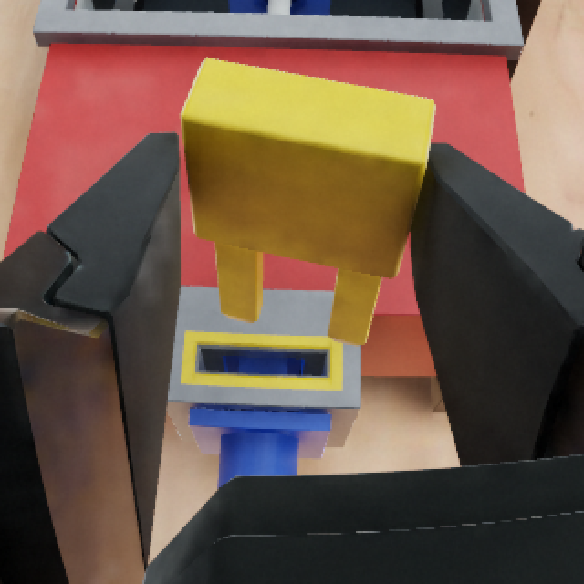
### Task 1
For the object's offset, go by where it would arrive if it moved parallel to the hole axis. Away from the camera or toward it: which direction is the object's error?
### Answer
Toward the camera.
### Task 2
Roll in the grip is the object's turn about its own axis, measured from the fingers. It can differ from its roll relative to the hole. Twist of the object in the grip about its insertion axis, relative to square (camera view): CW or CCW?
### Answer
CW
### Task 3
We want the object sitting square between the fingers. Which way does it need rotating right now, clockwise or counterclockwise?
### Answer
It needs rotating counterclockwise, by 15°.
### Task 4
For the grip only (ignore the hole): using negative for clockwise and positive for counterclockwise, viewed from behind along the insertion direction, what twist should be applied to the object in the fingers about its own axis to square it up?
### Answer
15°
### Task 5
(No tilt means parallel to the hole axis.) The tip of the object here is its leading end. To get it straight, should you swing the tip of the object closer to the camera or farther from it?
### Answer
farther
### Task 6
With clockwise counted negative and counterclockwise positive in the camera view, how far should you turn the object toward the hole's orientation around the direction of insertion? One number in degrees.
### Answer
+12°
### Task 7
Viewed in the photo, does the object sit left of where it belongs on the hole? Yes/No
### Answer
No
